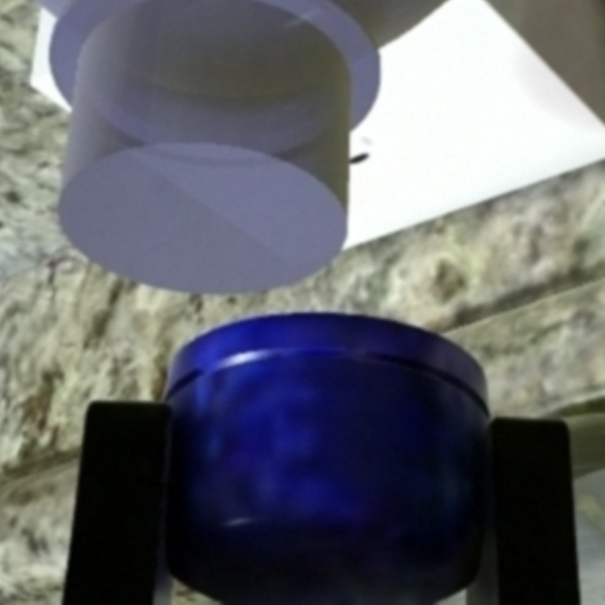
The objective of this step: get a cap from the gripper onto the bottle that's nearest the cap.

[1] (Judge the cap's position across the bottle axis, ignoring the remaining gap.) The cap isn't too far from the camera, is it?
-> Yes, it is.
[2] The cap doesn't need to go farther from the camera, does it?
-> No, it doesn't.
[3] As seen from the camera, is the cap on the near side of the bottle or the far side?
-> far
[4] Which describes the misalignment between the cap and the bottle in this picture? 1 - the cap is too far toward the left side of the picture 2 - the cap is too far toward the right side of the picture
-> 2
